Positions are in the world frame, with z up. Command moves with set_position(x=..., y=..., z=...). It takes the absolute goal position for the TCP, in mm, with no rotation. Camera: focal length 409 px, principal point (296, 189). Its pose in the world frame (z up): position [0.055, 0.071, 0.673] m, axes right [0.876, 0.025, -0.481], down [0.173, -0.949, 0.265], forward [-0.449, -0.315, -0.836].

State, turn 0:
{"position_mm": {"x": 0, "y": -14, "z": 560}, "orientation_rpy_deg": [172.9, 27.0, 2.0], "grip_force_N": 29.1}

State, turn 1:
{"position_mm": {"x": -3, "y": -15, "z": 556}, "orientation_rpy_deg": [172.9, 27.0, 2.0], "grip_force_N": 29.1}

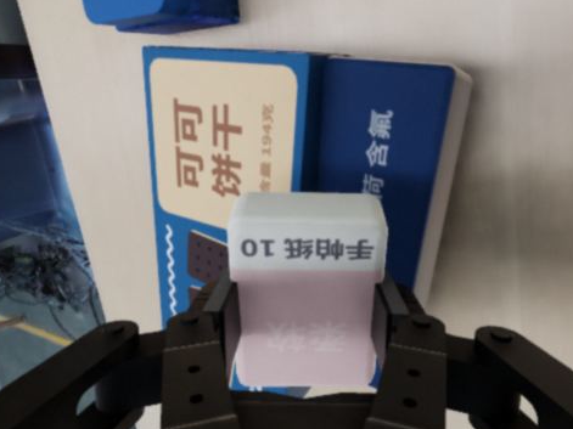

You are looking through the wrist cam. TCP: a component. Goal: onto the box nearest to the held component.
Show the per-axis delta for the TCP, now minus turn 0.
{"x": -3, "y": -1, "z": -4}

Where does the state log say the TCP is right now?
{"x": -3, "y": -15, "z": 556}
